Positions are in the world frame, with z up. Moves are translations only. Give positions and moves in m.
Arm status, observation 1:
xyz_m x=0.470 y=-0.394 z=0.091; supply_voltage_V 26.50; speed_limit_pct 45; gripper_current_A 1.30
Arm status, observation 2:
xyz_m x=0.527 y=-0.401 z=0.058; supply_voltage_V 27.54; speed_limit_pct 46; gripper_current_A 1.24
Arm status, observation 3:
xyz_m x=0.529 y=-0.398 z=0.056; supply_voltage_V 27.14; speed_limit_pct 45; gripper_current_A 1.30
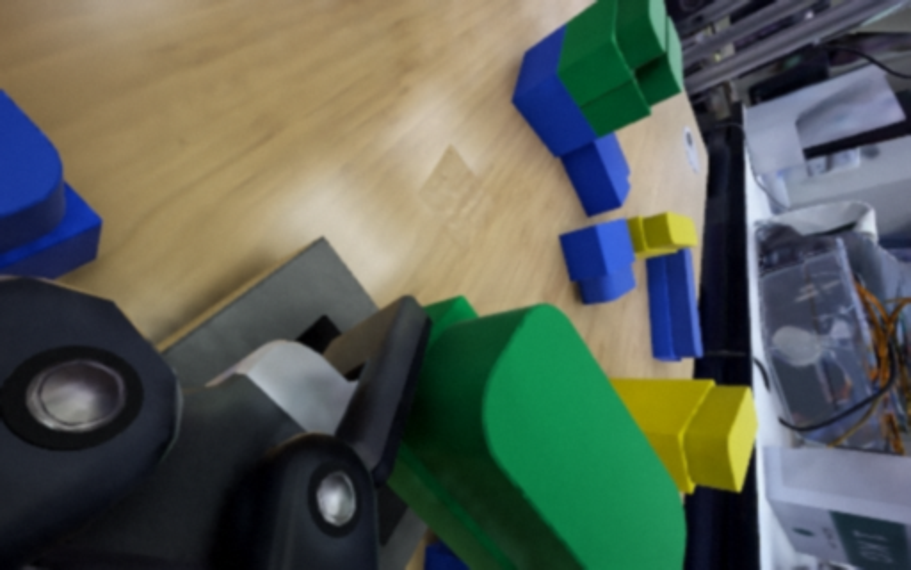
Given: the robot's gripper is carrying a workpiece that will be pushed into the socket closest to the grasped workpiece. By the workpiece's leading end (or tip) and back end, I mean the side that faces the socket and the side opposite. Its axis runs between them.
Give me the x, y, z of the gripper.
x=0.529 y=-0.398 z=0.056
